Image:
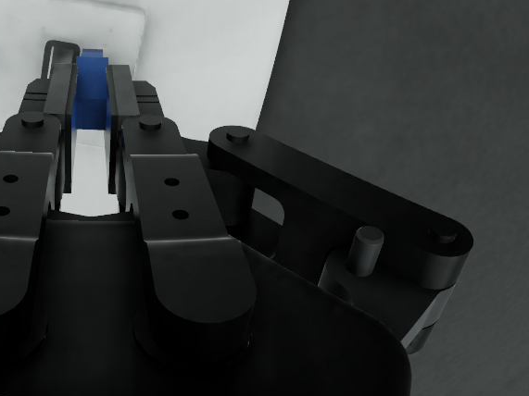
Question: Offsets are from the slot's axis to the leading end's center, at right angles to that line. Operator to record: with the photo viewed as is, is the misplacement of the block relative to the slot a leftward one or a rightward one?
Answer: Rightward
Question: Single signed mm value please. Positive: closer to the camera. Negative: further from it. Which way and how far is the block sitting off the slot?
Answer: 6.0
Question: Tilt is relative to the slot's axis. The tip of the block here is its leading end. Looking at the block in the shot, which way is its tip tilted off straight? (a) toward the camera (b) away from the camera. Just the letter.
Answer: a
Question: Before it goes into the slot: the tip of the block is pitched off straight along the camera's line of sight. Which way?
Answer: Toward the lens
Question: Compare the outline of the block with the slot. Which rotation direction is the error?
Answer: Counterclockwise
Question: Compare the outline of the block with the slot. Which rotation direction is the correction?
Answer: Clockwise
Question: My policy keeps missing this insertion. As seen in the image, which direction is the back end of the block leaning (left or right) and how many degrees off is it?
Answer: Right, 2 degrees
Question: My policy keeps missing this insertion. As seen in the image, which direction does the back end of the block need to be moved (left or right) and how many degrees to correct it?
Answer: Left, 2 degrees
